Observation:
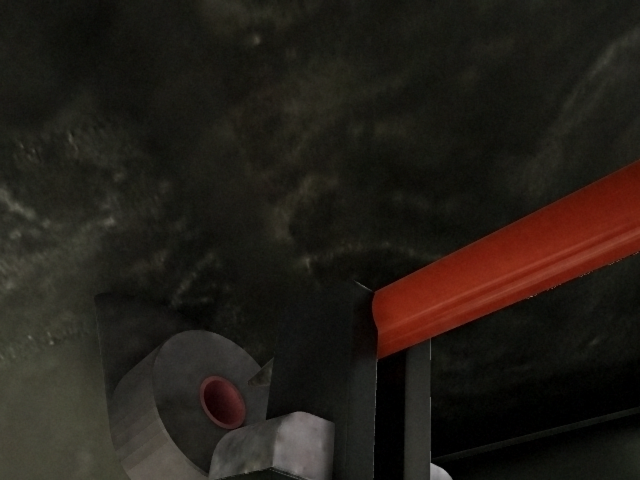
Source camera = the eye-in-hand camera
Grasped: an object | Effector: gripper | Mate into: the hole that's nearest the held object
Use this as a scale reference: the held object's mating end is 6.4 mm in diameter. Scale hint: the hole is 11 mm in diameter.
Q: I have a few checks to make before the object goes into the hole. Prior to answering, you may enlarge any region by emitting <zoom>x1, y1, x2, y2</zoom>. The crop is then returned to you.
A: <zoom>170, 320, 290, 440</zoom>
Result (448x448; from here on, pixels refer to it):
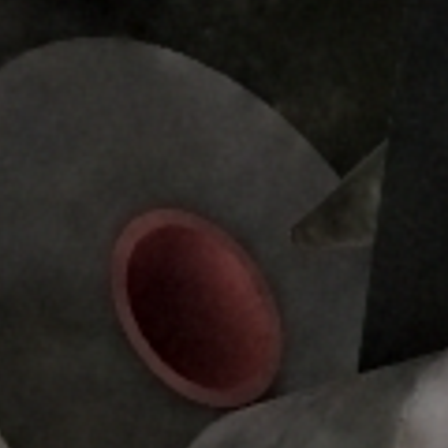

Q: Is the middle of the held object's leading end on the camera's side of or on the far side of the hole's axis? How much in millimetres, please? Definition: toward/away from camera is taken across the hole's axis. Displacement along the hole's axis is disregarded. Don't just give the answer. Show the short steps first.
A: Leading end at (295, 239), hole at (198, 306)
Gap along the axis ≈ 7.6 mm
Pushed straight in, it lands at (217, 297)
Its miss has a component of 20.4 px away from the camera
Scale that way ≈ 10.96 px/mm
Offset = 20.4 / 10.96 = 1.9 mm
Answer: far side, 1.9 mm

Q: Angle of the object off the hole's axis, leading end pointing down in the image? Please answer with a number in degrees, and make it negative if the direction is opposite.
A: -8

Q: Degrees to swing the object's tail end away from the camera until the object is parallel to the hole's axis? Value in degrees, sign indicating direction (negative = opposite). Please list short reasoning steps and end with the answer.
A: If it were straight, the object would be seen about 51° from end-on
It's seen about 42° from end-on
Its tail end leans 51 - 42 = 9° towards the camera, so its leading end points away from the camera
Answer: 9
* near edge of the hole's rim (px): (147, 343)
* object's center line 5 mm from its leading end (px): (348, 215)
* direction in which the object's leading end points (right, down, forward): [-0.69, 0.41, 0.60]
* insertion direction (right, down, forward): [-0.69, 0.57, 0.45]
